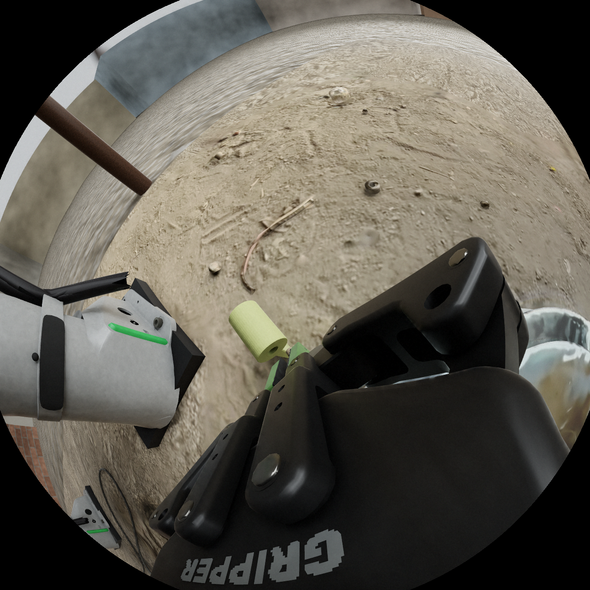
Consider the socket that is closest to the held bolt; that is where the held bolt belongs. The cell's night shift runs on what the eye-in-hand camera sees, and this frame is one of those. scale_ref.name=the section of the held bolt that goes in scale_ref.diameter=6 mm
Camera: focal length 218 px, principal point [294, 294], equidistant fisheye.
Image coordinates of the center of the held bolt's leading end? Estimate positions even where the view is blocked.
[289, 349]
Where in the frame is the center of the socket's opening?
[272, 350]
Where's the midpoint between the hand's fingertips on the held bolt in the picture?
[299, 366]
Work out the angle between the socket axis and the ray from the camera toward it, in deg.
71 degrees
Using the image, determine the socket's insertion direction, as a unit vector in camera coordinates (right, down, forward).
[-0.63, -0.64, 0.44]
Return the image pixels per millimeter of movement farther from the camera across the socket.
0.5
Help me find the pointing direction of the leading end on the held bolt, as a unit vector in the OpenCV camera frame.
[-0.54, -0.58, 0.61]
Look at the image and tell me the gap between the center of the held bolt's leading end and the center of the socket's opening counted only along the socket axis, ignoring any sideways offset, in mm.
7.4 mm
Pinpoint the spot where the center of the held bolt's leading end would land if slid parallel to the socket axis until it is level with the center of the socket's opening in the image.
[282, 341]
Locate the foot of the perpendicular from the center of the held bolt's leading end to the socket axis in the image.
[279, 359]
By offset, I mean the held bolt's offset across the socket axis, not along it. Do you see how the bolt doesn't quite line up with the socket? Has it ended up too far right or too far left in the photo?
It's ended up too far right.
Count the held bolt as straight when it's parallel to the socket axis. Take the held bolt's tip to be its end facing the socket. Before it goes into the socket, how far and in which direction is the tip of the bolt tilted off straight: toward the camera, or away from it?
11° away from the camera
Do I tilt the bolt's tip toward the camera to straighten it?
Yes.
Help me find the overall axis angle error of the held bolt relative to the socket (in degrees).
12 degrees
